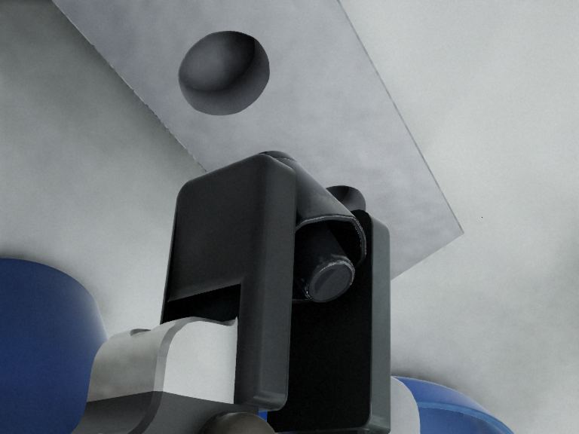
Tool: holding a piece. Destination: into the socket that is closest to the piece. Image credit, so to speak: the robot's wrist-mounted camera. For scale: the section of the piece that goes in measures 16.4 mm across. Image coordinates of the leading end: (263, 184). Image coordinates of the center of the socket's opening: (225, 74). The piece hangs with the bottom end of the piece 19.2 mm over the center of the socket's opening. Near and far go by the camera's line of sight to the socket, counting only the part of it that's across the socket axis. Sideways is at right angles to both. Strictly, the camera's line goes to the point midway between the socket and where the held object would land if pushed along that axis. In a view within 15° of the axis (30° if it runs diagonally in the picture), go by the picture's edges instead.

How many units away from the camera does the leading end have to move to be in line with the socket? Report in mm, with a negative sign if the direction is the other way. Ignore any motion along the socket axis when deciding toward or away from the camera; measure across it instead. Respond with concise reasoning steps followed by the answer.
Leading end at (263, 184), socket at (225, 74)
Gap along the axis ≈ 19.2 mm
Pushed straight in, it lands at (237, 130)
Its miss has a component of 54.6 px away from the camera
Scale that way ≈ 4.31 px/mm
Offset = 54.6 / 4.31 = 12.7 mm
Answer: -12.7

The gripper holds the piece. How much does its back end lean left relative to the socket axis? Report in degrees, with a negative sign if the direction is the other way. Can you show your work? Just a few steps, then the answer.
Leading end at (263, 184)
20 mm back along its center line: (308, 251)
If it were straight, that would be at (298, 255)
The difference has a component of 11.2 px right
At about 6.13 px/mm, that's 11.2 / 6.13 = 1.8 mm
Its back end leans asin(1.8 / 20) = 5° that way, so its leading end points left
Answer: -5

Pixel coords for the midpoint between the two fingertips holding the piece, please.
(285, 207)

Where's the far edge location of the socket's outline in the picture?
(242, 110)

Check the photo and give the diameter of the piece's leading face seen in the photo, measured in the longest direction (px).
81

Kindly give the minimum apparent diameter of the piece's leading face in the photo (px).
61

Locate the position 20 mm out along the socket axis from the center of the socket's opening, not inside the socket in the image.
(253, 129)

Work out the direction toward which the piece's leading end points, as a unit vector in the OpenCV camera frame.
[-0.39, -0.58, 0.72]

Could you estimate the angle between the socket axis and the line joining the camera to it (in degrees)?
31

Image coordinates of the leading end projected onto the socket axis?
(252, 127)
